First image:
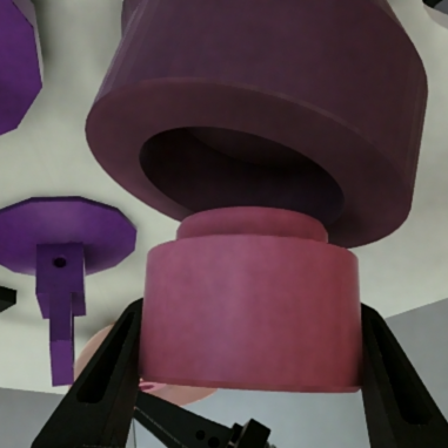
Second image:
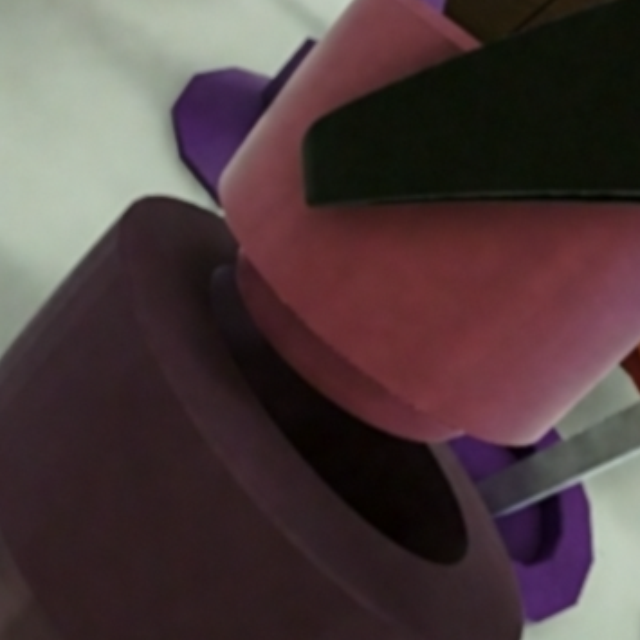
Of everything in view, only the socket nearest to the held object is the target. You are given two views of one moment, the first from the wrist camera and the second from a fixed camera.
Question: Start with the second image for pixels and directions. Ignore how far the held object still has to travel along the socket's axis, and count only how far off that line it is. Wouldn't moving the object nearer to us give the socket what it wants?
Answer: No

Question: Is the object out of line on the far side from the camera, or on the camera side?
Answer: On the camera side, 5.5 mm.

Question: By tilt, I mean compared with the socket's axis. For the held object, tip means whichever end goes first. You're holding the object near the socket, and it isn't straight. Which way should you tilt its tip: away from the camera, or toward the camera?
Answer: toward

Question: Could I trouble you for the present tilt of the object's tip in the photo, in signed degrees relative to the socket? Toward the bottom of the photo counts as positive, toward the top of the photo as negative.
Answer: +8.4°

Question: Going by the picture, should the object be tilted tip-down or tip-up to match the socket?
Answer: tip-up

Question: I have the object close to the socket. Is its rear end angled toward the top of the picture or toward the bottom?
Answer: Top

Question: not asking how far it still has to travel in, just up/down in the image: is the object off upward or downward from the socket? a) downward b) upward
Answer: b
